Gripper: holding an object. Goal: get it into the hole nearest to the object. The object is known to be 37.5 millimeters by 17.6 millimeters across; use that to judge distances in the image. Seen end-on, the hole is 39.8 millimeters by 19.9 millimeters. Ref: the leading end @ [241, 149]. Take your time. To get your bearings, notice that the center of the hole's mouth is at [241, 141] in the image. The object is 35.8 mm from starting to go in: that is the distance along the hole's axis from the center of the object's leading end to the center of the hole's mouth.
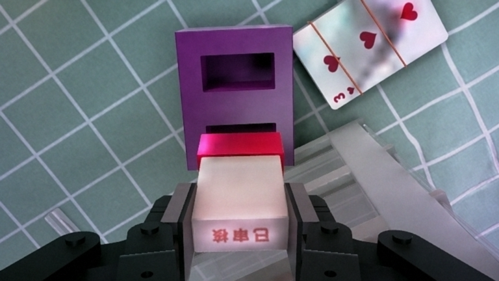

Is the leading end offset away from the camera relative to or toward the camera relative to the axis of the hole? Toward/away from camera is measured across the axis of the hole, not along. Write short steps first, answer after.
Leading end at [241, 149], hole at [241, 141]
Gap along the axis ≈ 35.8 mm
Pushed straight in, it lands at [241, 128]
Its miss has a component of 12.1 px toward the camera
Scale that way ≈ 1.69 px/mm
Offset = 12.1 / 1.69 = 7.2 mm
So: Toward
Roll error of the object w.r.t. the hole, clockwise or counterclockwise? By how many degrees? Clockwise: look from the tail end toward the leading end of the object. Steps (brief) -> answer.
Across its leading end, its midline runs from [202, 150] to [280, 148]
Matched to the hole, that would run from [202, 150] to [280, 147]
So it's rolled about 1° clockwise
So: Clockwise, 1°
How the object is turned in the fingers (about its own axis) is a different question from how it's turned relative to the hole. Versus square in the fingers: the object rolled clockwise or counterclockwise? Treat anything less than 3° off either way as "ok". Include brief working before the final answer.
Across its leading end, its midline runs from [202, 150] to [280, 148]
Square in the fingers, that would run from [202, 149] to [280, 149]
So it's rolled about 2° counterclockwise
So: ok
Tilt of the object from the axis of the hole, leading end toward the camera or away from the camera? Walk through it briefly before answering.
Leading end at [241, 149]
50 mm back along its center line: [240, 211]
If it were straight, that would be at [240, 192]
The difference has a component of 19.7 px away from the camera
At about 2.45 px/mm, that's 19.7 / 2.45 = 8.0 mm
Its tail end leans asin(8.0 / 50) = 9° that way, so its leading end points toward the camera
So: Toward
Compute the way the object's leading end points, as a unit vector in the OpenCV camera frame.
[-0.01, -0.45, 0.89]
